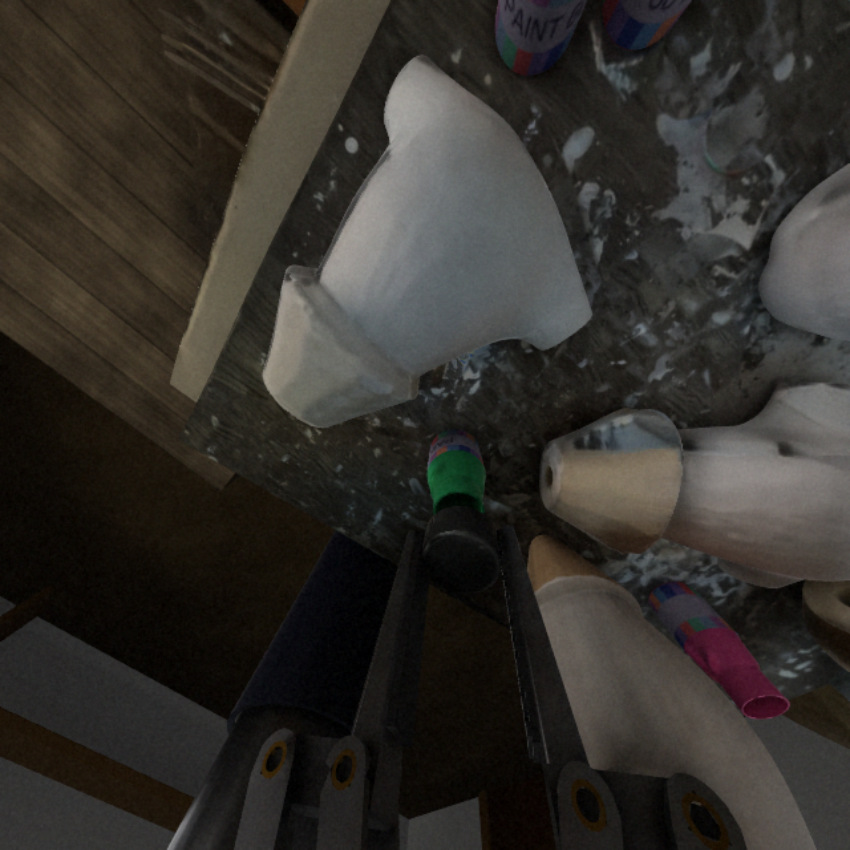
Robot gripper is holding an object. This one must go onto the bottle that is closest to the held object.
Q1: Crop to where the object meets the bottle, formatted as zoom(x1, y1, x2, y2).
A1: zoom(390, 440, 530, 580)
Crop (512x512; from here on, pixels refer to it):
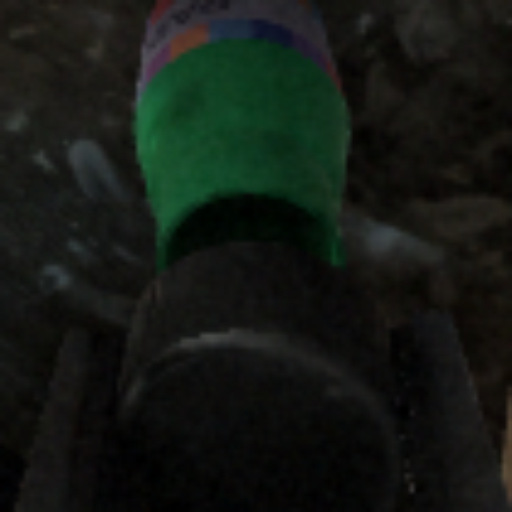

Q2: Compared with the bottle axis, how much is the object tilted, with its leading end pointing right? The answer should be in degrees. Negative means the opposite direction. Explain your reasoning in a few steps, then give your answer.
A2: Leading end at (260, 350)
10 mm back along its center line: (258, 408)
If it were straight, that would be at (265, 409)
The difference has a component of 7.3 px left
At about 8.06 px/mm, that's 7.3 / 8.06 = 0.9 mm
Its tail end leans asin(0.9 / 10) = 5° that way, so its leading end points right
Final answer: +5

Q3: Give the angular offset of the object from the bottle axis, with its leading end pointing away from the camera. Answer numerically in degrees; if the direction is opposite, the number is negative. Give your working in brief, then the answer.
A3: If it were straight, the object would be seen about 43° from end-on
It's seen about 42° from end-on
Its tail end leans 43 - 42 = 1° toward the camera, so its leading end points away from the camera
Final answer: +1
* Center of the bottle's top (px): (250, 266)
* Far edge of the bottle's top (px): (256, 342)
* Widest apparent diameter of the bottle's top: 191 px
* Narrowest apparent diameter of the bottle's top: 153 px
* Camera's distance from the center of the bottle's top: 15.0 cm
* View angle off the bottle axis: 38 degrees
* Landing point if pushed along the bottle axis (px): (255, 278)
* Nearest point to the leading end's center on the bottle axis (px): (255, 337)
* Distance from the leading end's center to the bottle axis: 2.3 mm
